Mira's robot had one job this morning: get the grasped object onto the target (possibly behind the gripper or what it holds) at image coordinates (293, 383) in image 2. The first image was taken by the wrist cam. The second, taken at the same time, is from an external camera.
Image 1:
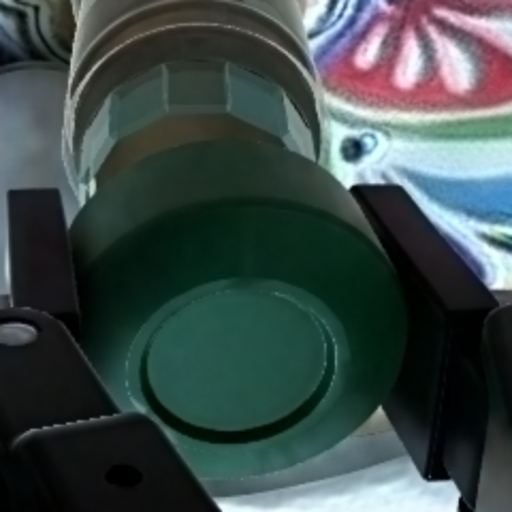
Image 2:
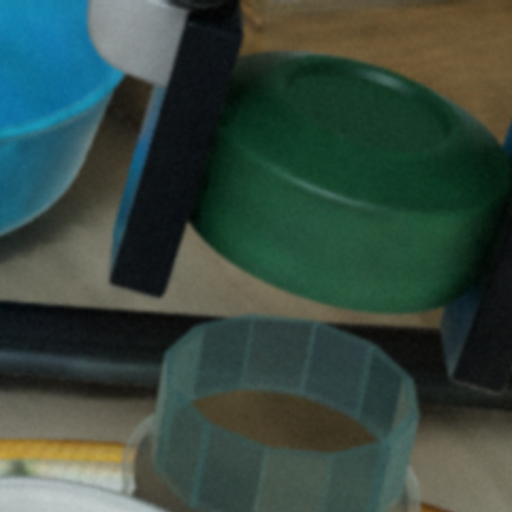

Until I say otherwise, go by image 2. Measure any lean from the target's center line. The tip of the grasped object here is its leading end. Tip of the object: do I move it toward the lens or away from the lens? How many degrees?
Away from the lens, 2.6°

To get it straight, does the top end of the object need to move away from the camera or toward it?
Toward

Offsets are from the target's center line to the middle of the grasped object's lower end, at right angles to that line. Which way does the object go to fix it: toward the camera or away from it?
Toward the camera, 4.2 mm.

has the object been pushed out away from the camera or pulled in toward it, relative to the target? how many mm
pushed out away from the camera, 4.2 mm

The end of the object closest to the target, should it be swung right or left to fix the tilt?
It should be swung right.

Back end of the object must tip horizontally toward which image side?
Left
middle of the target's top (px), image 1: (198, 209)
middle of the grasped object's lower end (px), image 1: (213, 275)
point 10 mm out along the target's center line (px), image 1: (201, 250)
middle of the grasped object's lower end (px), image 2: (327, 230)
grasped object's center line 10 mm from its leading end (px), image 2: (349, 164)
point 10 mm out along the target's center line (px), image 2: (306, 320)
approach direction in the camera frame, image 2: [-0.19, 0.80, 0.57]
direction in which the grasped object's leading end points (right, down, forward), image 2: [-0.29, 0.80, 0.52]
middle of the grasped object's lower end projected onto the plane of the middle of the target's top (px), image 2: (299, 367)
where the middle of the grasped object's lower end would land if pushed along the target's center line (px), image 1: (206, 185)
